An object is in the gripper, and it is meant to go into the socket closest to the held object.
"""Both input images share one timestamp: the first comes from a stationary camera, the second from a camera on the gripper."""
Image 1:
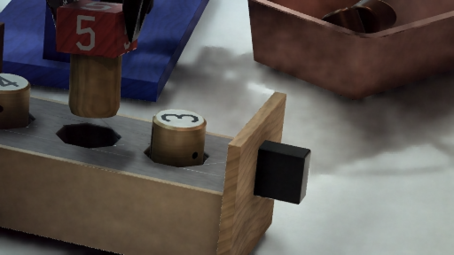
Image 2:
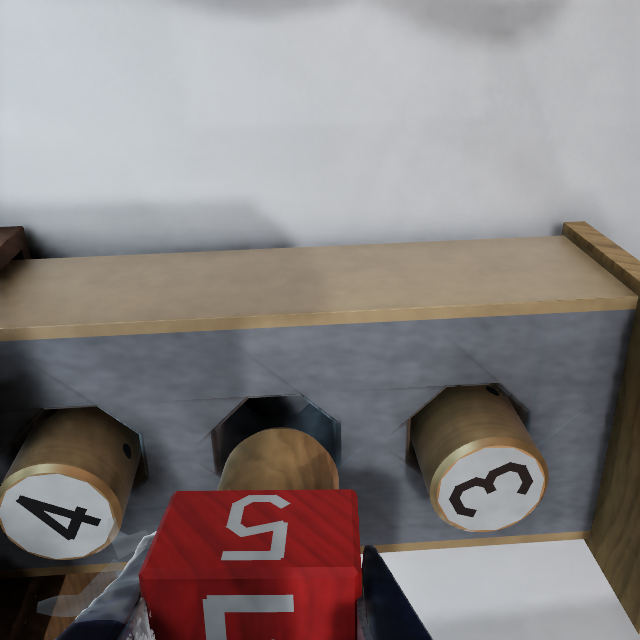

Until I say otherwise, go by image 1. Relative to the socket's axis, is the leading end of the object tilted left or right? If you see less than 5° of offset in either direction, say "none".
none
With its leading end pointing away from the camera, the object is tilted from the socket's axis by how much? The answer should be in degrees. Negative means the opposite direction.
-10
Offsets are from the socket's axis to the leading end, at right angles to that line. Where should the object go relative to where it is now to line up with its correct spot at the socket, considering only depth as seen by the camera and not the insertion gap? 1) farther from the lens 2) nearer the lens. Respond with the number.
2
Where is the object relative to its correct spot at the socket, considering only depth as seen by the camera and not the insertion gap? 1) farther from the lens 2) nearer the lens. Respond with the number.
1
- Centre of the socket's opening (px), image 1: x=88, y=135
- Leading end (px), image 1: x=93, y=113
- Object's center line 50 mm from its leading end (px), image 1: x=98, y=8
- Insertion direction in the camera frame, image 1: [-0.10, 0.92, 0.37]
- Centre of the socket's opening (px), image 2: x=277, y=449
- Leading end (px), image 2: x=282, y=471
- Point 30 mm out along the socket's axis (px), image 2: x=278, y=547
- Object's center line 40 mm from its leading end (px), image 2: x=262, y=606
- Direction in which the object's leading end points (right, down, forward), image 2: [0.02, -0.30, 0.95]
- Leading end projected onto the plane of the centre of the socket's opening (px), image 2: x=281, y=441
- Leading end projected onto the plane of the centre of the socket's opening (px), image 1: x=92, y=134
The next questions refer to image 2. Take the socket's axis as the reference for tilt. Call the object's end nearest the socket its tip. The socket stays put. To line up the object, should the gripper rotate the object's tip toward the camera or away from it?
Rotate the tip 8° toward the camera.
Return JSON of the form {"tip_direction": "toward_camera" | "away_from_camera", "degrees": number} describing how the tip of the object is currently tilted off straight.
{"tip_direction": "away_from_camera", "degrees": 8}
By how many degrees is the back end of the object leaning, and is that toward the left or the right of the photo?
5°, toward the left.
